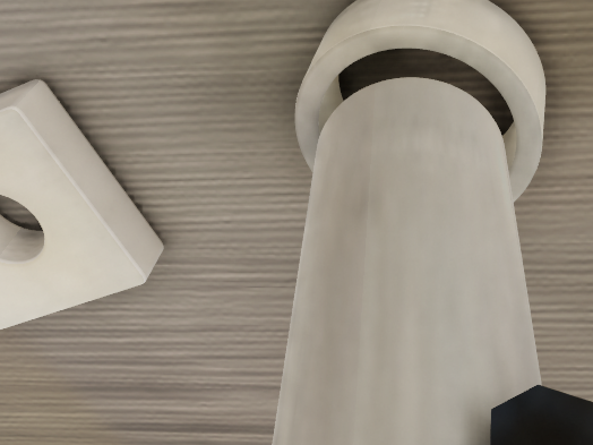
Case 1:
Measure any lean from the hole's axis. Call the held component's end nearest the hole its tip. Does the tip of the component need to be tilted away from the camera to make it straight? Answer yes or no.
no
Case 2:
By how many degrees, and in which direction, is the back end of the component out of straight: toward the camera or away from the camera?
4°, toward the camera
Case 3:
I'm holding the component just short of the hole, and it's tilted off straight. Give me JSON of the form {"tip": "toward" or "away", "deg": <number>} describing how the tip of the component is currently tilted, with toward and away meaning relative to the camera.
{"tip": "away", "deg": 4}
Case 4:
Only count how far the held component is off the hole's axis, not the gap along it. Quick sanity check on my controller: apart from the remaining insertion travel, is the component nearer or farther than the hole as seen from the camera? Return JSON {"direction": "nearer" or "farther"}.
{"direction": "nearer"}
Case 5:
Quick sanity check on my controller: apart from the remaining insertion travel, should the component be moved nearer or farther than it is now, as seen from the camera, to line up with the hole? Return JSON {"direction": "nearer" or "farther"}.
{"direction": "farther"}
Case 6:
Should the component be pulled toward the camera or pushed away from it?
pushed
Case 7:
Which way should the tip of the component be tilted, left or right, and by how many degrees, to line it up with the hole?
Right, 9 degrees
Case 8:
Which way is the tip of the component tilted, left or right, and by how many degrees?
Left, 9 degrees
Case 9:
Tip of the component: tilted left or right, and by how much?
Left by 9°
